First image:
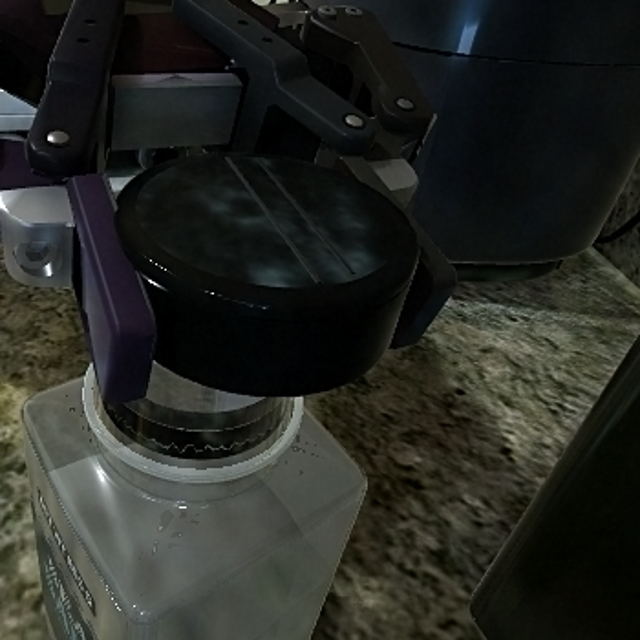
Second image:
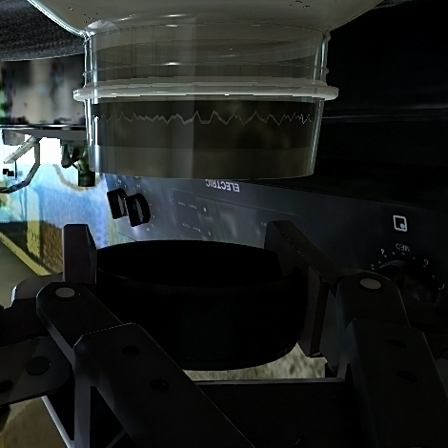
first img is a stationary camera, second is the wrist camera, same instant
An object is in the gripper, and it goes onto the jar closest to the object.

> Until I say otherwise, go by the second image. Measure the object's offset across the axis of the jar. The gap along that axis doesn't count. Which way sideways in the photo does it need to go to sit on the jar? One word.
right
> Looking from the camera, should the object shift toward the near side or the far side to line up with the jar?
Near side
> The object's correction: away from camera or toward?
Toward the camera.
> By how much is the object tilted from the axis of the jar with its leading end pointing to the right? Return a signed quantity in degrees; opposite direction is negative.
-0.2
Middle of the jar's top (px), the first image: (199, 339)
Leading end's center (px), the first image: (252, 297)
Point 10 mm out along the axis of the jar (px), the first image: (202, 307)
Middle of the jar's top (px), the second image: (197, 169)
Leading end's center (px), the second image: (190, 259)
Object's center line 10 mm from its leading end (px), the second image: (188, 296)
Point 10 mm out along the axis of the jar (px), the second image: (195, 213)
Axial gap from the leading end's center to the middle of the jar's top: 24.5 mm
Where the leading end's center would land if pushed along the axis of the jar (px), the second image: (193, 164)
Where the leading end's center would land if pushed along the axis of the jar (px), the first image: (237, 386)
